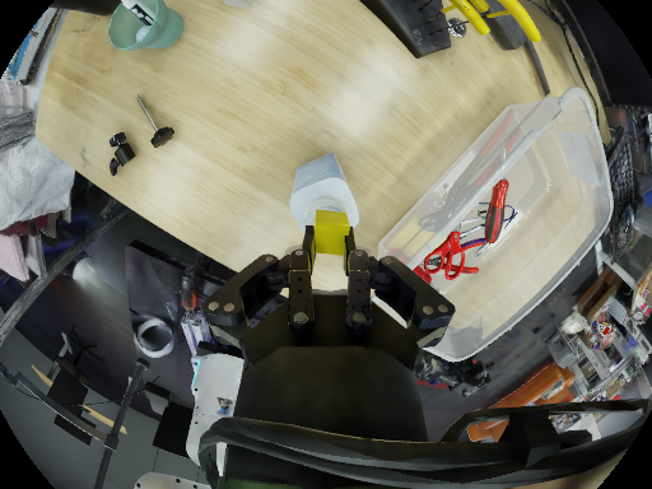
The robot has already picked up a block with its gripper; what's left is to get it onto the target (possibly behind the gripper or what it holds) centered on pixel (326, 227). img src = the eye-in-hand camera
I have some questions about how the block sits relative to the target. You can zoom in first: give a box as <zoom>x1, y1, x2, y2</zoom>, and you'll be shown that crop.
<zoom>240, 170, 370, 300</zoom>
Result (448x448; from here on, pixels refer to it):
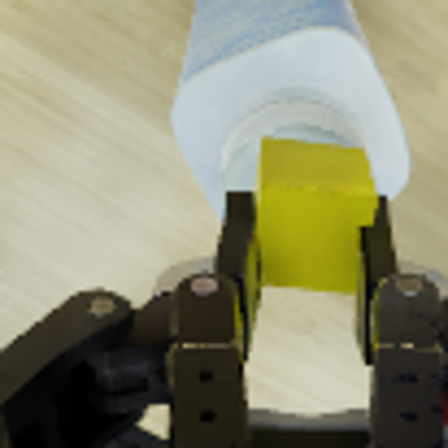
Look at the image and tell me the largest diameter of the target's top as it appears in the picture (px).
158
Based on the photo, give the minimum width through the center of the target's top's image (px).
139
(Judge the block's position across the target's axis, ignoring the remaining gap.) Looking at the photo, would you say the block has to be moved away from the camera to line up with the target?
Yes
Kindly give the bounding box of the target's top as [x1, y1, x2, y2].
[219, 124, 377, 264]
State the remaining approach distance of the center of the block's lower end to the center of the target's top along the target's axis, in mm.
3.0 mm
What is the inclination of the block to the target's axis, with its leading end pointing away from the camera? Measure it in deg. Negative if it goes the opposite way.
+1
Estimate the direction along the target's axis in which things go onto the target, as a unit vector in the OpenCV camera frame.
[-0.04, -0.53, 0.85]
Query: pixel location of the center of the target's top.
(298, 197)
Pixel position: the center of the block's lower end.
(305, 188)
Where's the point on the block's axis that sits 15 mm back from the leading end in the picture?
(308, 218)
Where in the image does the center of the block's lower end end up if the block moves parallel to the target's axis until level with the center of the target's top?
(305, 183)
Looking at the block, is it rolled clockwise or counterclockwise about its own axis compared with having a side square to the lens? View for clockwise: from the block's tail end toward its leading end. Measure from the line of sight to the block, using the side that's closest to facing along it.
Clockwise
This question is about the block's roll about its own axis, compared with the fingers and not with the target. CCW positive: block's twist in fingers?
-8°
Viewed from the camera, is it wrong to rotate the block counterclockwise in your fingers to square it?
No
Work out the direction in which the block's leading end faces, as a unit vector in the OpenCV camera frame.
[-0.03, -0.52, 0.85]
